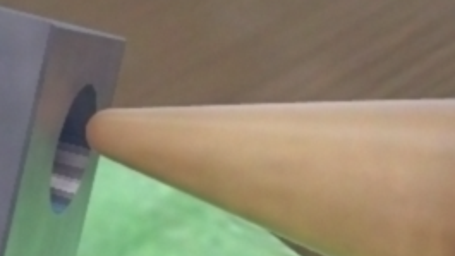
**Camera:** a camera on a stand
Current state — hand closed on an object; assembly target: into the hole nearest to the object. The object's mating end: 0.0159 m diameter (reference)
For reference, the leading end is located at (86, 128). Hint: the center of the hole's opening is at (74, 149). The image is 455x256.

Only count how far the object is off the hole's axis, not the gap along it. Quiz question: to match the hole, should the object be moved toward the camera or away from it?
Away from it

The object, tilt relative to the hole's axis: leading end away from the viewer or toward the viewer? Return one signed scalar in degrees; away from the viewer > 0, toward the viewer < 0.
1

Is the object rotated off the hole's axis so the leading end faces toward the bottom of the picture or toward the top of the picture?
down

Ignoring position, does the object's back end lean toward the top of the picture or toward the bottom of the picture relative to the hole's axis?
up

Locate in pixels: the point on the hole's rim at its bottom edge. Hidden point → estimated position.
(57, 214)

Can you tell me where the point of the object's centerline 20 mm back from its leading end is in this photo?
(230, 157)

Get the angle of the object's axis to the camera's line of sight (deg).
75

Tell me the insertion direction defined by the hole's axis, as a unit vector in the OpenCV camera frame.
[-0.96, -0.26, 0.11]

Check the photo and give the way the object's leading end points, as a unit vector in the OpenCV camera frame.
[-0.97, -0.21, 0.13]

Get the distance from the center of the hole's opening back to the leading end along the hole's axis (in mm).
1

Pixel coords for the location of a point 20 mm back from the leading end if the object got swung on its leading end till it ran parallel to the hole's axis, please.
(229, 165)

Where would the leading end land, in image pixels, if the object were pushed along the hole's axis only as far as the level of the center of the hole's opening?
(77, 126)
